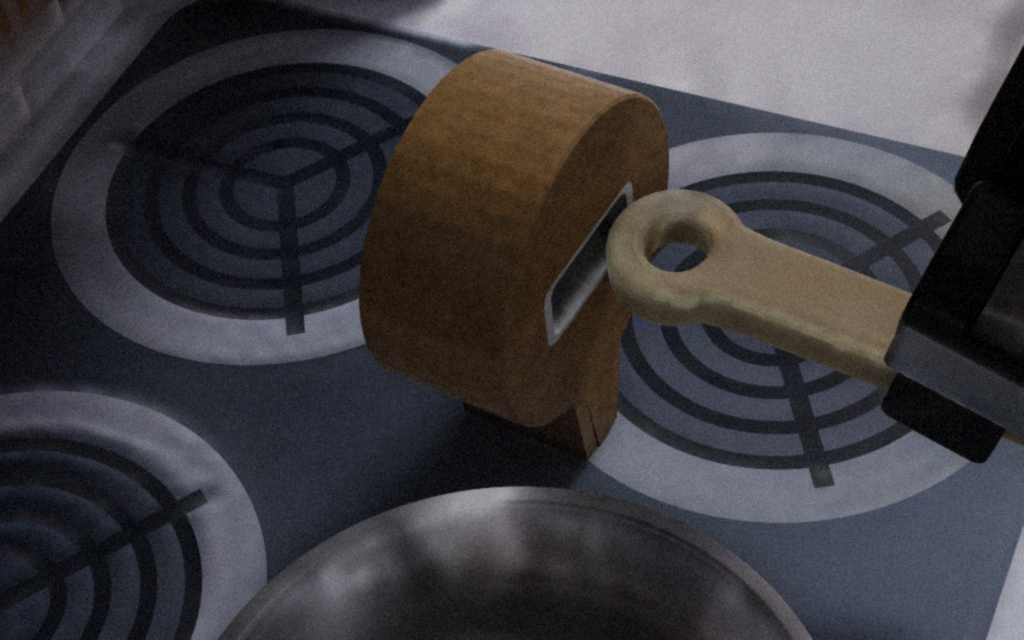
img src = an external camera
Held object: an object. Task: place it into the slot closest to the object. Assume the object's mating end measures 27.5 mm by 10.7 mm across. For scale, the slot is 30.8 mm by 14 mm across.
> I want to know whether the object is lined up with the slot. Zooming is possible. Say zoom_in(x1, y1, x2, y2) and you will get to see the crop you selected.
zoom_in(470, 0, 980, 510)
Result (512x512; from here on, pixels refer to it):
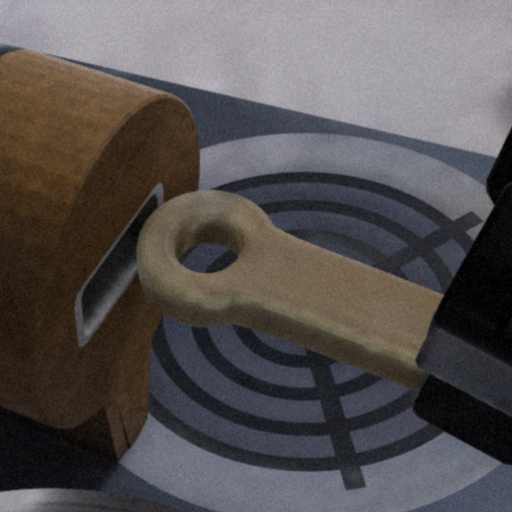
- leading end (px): (145, 233)
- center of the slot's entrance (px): (121, 264)
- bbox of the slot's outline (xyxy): [82, 196, 158, 333]
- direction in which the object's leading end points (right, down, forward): [-0.86, -0.37, 0.34]
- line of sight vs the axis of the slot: 69 degrees
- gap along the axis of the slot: 0.8 mm
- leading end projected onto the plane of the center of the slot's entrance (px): (142, 231)
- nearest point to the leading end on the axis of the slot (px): (124, 265)
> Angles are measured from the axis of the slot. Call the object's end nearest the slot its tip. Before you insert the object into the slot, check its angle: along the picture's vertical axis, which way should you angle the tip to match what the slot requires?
Down
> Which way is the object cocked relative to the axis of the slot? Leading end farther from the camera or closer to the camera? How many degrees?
closer, 3 degrees
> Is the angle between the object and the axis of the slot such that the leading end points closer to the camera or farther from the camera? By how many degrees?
closer, 3 degrees
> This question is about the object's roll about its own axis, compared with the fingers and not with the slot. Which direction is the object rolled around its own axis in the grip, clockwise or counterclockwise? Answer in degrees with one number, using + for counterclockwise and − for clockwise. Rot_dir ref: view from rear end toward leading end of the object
7
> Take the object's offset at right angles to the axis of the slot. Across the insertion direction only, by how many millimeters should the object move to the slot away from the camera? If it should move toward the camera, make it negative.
-4.7 mm
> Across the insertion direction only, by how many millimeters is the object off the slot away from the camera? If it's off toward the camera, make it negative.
+4.7 mm
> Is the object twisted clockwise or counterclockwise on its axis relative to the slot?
counterclockwise
